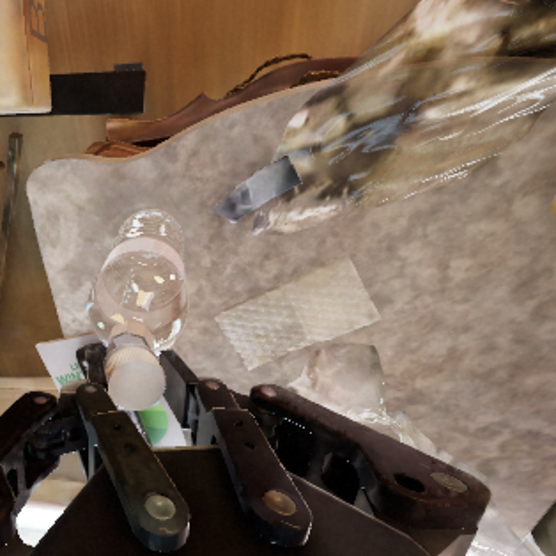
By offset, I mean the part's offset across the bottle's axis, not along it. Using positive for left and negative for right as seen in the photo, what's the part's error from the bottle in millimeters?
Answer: -3 mm
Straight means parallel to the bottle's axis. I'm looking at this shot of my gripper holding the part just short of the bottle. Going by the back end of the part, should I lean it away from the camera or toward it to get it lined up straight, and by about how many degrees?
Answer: Away from the camera, 15°
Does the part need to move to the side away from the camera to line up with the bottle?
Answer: No
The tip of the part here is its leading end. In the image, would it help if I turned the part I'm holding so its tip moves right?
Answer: Yes
